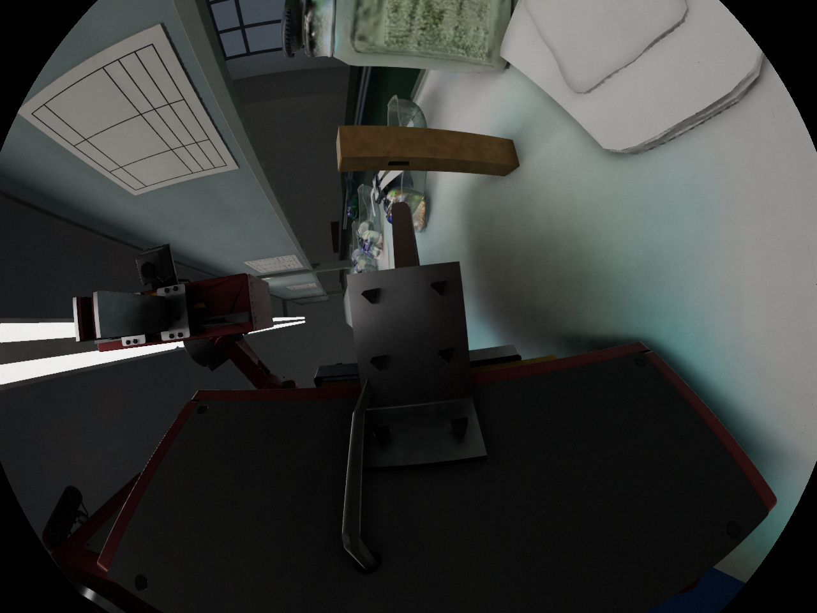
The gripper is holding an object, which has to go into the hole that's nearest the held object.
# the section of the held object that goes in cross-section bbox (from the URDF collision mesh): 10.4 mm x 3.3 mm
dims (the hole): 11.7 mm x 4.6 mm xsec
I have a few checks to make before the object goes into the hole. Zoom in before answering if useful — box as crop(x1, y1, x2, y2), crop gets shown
crop(330, 130, 470, 270)
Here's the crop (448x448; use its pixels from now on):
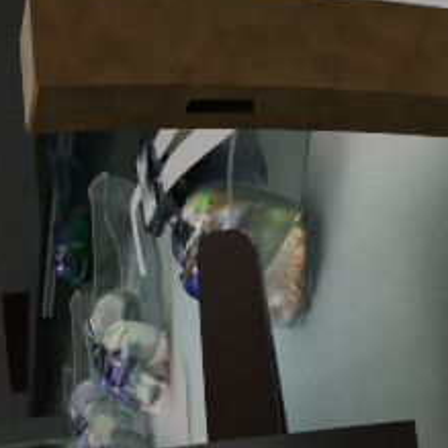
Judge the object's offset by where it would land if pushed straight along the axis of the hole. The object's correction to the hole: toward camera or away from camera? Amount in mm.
Toward camera, 8.3 mm.
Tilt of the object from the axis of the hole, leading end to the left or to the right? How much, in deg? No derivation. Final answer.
1° right
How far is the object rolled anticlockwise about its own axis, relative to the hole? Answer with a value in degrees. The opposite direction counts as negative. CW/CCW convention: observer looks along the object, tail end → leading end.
31
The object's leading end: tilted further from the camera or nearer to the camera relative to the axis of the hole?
Nearer
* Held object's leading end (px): [226, 229]
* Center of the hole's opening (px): [223, 106]
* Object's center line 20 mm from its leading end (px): [240, 355]
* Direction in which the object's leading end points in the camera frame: [-0.11, -0.95, -0.29]
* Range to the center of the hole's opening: 15.2 cm
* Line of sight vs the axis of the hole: 63°
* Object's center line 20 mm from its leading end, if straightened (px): [242, 352]
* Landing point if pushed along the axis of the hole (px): [212, 131]
